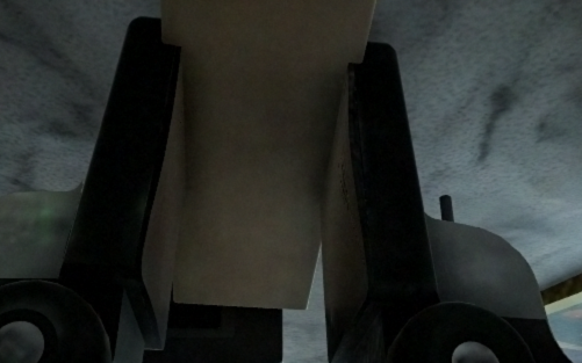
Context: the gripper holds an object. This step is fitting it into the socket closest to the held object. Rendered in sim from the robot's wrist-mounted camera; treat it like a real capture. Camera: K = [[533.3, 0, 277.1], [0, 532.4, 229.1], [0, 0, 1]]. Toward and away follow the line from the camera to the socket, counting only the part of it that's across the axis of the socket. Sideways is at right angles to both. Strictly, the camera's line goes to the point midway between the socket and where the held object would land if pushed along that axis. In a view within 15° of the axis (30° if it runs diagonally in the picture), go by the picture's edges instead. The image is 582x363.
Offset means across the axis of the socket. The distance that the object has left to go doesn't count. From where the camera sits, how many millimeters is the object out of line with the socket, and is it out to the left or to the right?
15.8 mm, to the right
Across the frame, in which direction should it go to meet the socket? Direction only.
left
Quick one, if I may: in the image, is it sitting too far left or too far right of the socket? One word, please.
right
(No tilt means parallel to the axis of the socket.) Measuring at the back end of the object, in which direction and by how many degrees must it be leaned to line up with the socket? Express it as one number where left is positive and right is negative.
+16°
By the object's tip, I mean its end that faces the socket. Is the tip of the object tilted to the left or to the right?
The tip is tilted to the left.
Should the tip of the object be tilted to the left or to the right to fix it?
The tip should be tilted to the right.
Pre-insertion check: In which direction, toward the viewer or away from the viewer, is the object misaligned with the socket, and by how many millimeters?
Toward the viewer, 9.2 mm
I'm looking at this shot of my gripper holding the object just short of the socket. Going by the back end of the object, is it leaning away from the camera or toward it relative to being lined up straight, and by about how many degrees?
Away from the camera, 17°
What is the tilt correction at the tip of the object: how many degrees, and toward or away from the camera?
17° away from the camera
